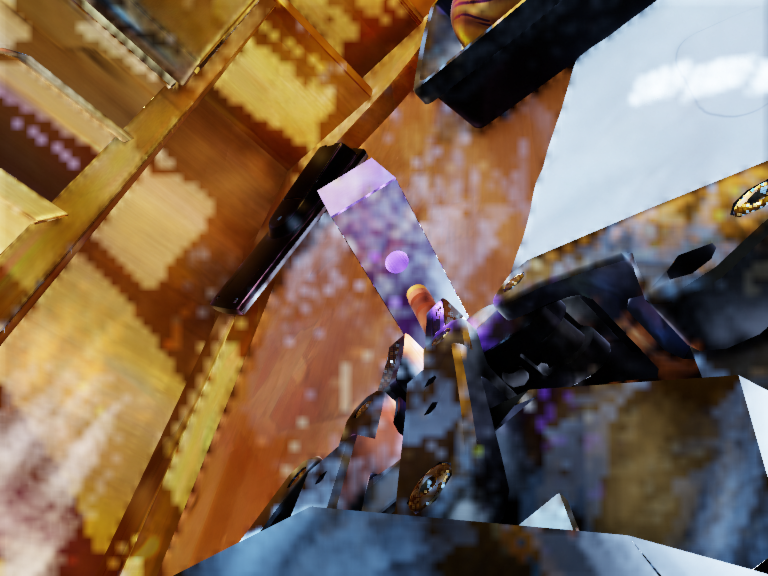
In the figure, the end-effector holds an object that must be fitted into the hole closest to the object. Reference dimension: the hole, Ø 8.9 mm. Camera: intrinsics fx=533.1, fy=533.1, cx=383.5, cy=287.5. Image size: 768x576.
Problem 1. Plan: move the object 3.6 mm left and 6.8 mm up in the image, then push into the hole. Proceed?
Not yet. Tilt the object's back end 8.2° up in the image, pivoting on its leading end. Then make that move, and push it straight in.
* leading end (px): (416, 293)
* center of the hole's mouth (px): (396, 262)
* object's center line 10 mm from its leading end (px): (425, 308)
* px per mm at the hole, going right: 2.6
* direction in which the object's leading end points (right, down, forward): [-0.24, -0.52, 0.82]
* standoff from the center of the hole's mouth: 13.6 mm
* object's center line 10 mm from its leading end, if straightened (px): (425, 305)
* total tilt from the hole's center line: 8.2°
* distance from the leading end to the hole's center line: 7.7 mm
